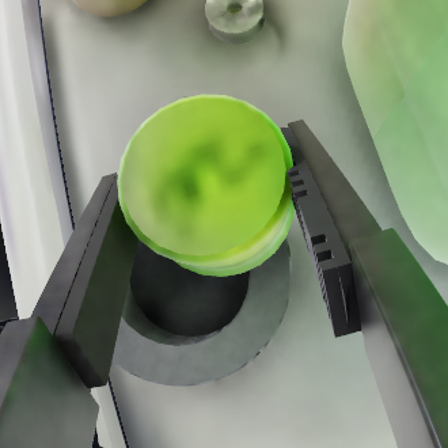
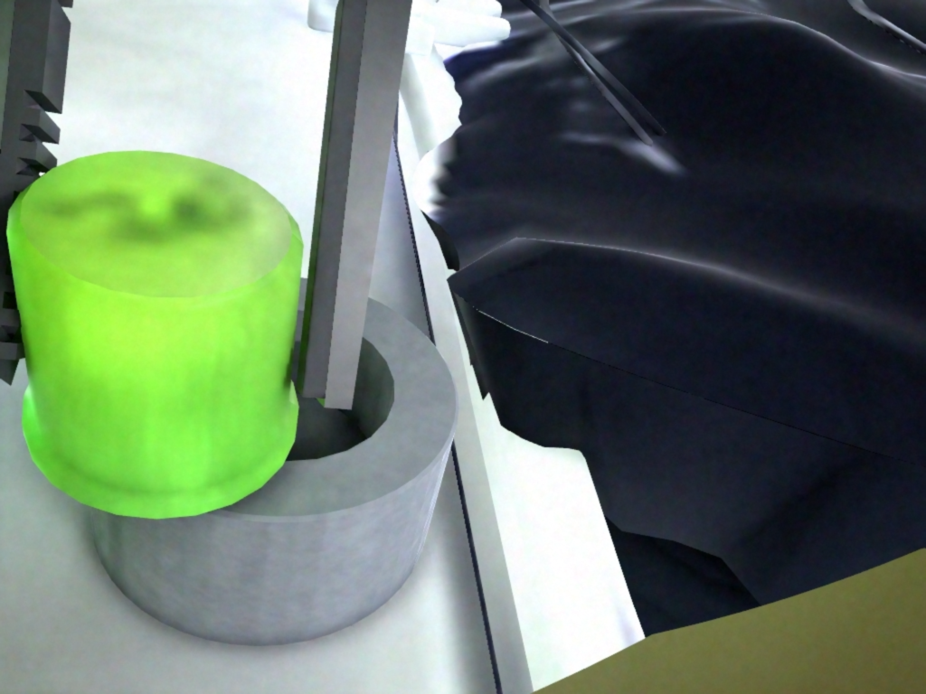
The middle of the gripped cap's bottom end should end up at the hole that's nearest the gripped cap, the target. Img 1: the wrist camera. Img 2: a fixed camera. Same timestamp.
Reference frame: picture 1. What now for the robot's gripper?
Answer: Tilt the gripped cap's rear end 3° to the right and 3° toward the bottom of the picture, pivoting on its leading end. Move the gripped cap 12.0 mm to the left and 17.6 mm toward the bottom of the picture. Then slide it straight in.
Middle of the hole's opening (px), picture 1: [175, 273]
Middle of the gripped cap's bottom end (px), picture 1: [220, 202]
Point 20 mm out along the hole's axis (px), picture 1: [156, 272]
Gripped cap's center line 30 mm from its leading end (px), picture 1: [193, 171]
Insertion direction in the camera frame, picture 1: [0.14, 0.14, 0.98]
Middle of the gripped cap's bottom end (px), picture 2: [166, 416]
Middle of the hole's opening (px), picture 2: [279, 376]
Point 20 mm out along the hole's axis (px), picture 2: [290, 275]
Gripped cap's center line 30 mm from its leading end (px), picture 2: [174, 248]
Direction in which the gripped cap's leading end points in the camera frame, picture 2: [-0.25, 0.73, 0.64]
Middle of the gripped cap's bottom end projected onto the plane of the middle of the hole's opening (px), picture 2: [166, 433]
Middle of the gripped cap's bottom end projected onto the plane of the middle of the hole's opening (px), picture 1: [222, 204]
